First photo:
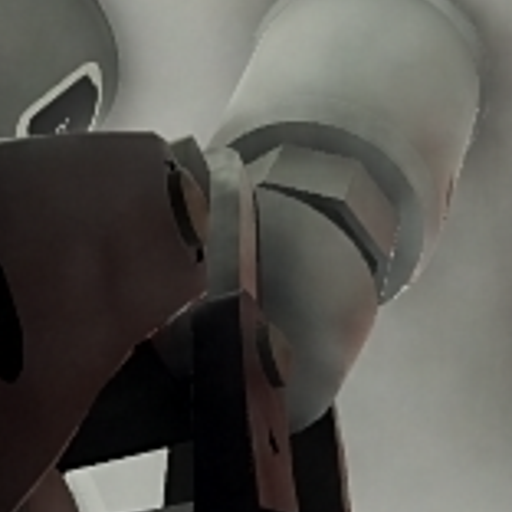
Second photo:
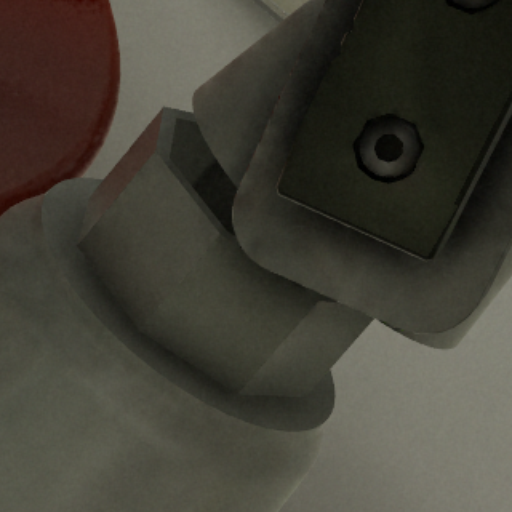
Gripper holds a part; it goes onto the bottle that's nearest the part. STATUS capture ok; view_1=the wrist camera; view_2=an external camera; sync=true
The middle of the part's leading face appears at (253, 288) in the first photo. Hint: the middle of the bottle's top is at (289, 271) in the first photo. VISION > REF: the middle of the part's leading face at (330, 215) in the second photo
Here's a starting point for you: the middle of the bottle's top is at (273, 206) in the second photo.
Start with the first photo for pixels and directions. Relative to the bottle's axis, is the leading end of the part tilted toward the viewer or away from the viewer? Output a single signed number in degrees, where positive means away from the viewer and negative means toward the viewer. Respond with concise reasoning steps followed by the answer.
If it were straight, the part would be seen about 37° from end-on
It's seen about 42° from end-on
Its tail end leans 42 - 37 = 5° away from the viewer, so its leading end points toward the viewer
Final answer: -5
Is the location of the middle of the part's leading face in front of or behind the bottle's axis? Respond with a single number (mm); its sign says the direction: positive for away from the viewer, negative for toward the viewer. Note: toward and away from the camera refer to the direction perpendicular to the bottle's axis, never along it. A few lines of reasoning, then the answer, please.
The first photo: leading end at (253, 288), bottle at (289, 271)
The second photo: leading end at (330, 215), bottle at (273, 206)
Let g be the gap along the axis, d the offset away from the first photo's camera, and s the offset to the right in the first photo
s ≈ -3.3 mm
In the first photo it looks 3.9 mm out along the axis: 0.57 g + 0.82 d + 0.02 s = 3.9
In the second photo it looks 2.6 mm out along the axis: 0.94 g + 0.25 d + 0.23 s = 2.6
Solving: g = 2.8 mm, d = 2.9 mm
Final answer: 2.9
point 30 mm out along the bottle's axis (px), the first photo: (225, 417)
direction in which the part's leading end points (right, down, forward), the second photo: [-0.70, 0.69, 0.16]
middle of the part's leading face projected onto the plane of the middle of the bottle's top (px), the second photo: (310, 238)
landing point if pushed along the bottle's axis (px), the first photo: (258, 277)
